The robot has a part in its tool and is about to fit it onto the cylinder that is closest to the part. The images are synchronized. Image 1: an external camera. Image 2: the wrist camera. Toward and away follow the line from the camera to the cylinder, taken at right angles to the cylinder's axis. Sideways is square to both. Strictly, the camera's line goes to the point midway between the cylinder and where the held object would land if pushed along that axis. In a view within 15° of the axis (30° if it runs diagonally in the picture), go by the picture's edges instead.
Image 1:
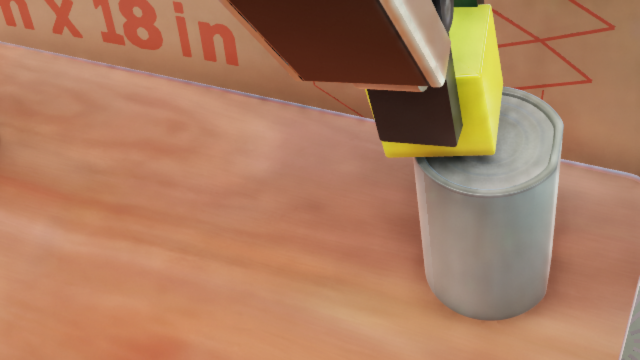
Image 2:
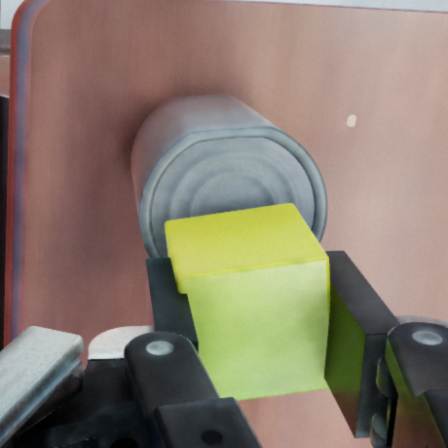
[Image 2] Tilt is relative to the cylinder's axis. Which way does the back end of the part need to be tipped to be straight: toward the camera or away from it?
The back end needs to be tipped toward the camera.

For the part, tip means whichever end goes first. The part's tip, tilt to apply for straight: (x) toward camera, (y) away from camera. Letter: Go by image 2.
y

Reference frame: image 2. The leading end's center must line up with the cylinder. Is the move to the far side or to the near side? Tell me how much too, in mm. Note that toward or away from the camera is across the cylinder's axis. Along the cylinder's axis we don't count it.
near side, 10.6 mm

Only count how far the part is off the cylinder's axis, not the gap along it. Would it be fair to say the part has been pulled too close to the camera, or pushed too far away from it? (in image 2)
pushed
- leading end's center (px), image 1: (445, 120)
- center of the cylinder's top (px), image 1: (488, 139)
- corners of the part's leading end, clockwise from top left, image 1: (401, 88), (503, 83), (495, 156), (385, 159)
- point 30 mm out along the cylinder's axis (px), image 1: (487, 57)
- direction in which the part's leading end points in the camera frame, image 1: [0.27, 0.66, 0.70]
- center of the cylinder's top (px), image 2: (232, 214)
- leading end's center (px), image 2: (233, 271)
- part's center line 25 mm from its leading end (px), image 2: (254, 326)
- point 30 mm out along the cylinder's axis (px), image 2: (257, 254)
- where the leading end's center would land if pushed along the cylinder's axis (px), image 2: (230, 264)
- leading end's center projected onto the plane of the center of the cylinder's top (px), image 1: (446, 132)

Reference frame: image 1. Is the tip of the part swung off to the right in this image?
Yes.

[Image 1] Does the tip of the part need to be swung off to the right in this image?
No.
